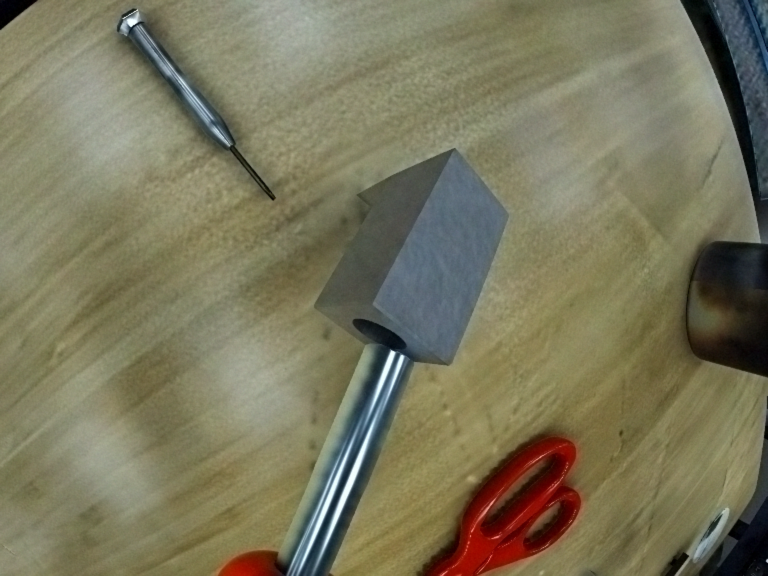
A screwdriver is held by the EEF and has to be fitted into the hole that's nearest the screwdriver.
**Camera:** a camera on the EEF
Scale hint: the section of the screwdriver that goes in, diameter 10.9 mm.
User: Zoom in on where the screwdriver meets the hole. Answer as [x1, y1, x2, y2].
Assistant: [270, 250, 500, 480]
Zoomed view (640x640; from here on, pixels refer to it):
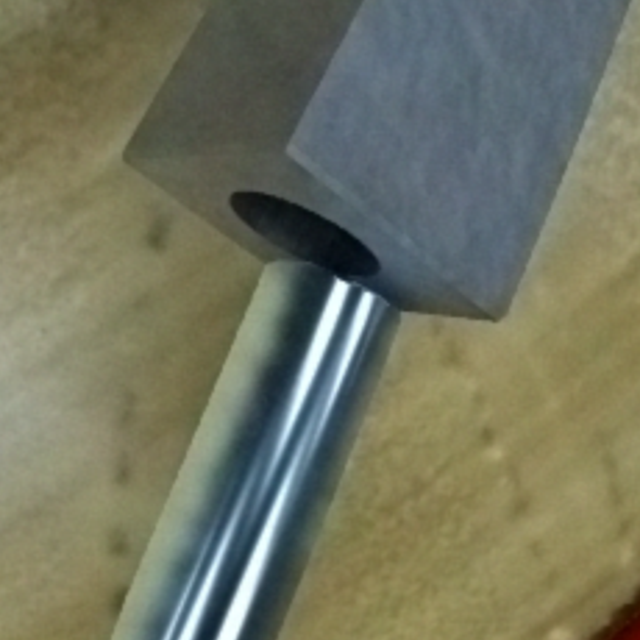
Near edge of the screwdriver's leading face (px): (345, 273)
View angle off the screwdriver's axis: 76.4 degrees
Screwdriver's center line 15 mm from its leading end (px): (258, 477)
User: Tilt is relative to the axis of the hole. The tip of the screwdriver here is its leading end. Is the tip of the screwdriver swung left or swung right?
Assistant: It's swung left.
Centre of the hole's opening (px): (303, 235)
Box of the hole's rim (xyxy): [229, 191, 380, 276]
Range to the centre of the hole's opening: 7.6 cm
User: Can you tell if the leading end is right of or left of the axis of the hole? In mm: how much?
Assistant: 3.7 mm right
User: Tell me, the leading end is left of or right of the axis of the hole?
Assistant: Right
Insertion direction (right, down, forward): [0.43, -0.82, 0.39]
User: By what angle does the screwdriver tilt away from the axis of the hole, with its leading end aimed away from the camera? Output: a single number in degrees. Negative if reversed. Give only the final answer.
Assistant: -0.9
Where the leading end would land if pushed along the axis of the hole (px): (340, 278)
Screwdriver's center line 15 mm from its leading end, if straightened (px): (244, 471)
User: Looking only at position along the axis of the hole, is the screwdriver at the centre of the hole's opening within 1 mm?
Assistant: Yes
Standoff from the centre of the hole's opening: 0.9 mm
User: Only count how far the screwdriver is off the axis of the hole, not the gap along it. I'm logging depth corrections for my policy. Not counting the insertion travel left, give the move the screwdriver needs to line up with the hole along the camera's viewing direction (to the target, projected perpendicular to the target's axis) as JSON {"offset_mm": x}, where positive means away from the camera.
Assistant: {"offset_mm": -5.9}
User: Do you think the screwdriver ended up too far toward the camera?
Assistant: No
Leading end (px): (335, 288)
